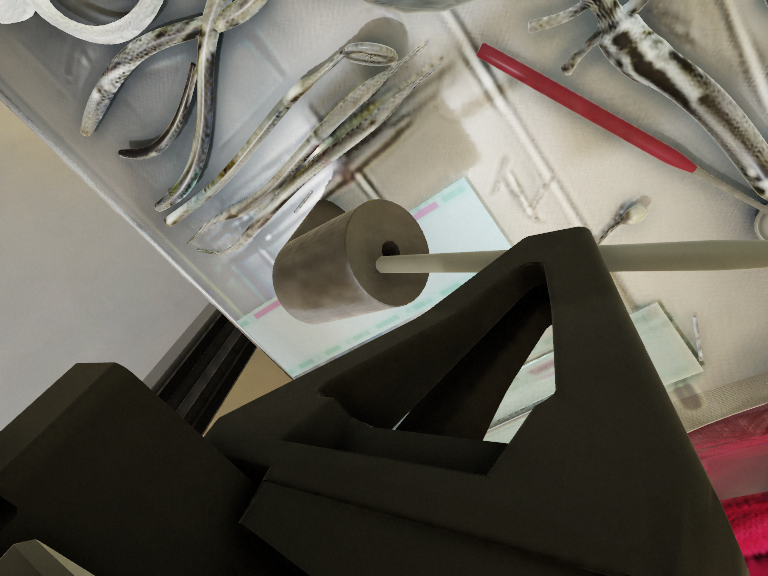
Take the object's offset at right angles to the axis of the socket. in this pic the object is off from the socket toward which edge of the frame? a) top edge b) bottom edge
b
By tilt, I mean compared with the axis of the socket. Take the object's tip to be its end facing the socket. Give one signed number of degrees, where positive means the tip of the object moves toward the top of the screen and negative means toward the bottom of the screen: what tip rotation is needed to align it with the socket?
-11
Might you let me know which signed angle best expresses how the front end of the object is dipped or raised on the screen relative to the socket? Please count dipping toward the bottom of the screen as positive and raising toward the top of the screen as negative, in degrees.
-11°
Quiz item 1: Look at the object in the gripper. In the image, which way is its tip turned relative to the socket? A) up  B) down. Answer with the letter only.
A
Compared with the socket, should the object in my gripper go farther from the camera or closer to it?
It should go farther from the camera.
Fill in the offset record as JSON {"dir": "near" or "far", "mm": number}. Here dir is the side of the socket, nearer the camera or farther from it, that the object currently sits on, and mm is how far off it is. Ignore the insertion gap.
{"dir": "near", "mm": 7.7}
